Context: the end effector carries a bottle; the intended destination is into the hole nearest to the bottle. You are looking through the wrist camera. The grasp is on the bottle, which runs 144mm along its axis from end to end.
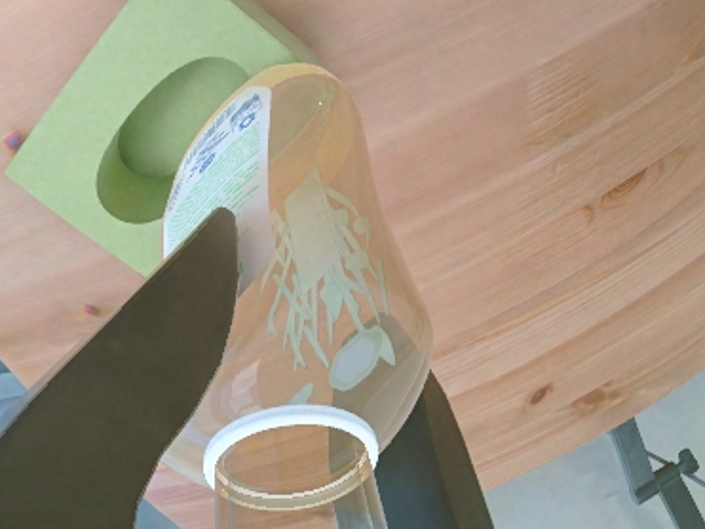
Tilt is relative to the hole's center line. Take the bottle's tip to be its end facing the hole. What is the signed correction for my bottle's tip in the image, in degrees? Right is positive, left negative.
2°

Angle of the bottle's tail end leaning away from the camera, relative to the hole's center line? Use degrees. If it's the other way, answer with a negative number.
-3

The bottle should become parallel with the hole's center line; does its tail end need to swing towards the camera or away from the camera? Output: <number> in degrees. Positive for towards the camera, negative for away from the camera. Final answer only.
-3

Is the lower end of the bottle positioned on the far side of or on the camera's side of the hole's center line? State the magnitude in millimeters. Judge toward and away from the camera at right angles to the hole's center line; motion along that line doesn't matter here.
camera's side, 7 mm

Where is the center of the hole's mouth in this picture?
x=171, y=146

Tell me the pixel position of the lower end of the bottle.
x=252, y=146

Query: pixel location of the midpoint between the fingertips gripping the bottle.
x=285, y=302

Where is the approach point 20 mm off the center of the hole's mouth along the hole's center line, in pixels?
x=163, y=171

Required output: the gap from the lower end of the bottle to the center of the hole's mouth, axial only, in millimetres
5 mm

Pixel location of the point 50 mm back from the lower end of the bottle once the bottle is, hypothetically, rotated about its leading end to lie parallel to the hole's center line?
x=254, y=221

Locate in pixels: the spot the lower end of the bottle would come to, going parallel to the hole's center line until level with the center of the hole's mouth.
x=252, y=140
